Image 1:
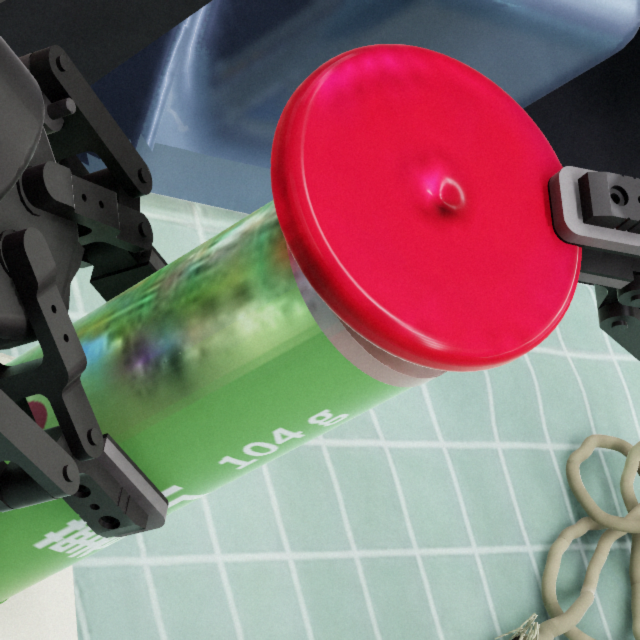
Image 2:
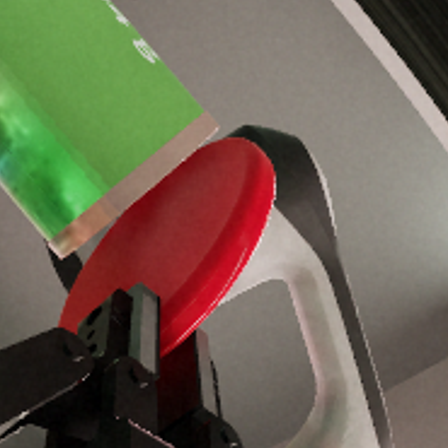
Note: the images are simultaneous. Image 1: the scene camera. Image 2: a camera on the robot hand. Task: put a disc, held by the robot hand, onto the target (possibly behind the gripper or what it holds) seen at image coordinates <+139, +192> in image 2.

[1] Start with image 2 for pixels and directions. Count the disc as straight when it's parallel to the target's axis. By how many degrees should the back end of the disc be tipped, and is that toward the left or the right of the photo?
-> 9°, toward the left.
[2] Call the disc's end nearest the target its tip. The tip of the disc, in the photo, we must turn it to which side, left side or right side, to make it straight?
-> right
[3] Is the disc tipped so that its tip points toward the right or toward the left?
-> Its tip points toward the left.
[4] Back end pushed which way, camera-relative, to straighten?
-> Toward the camera.
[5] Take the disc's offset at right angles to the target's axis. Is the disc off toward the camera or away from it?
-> away
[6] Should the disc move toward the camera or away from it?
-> toward
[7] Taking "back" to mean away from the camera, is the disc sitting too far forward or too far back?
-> too far back
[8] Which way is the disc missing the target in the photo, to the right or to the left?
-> It's missing it to the left.
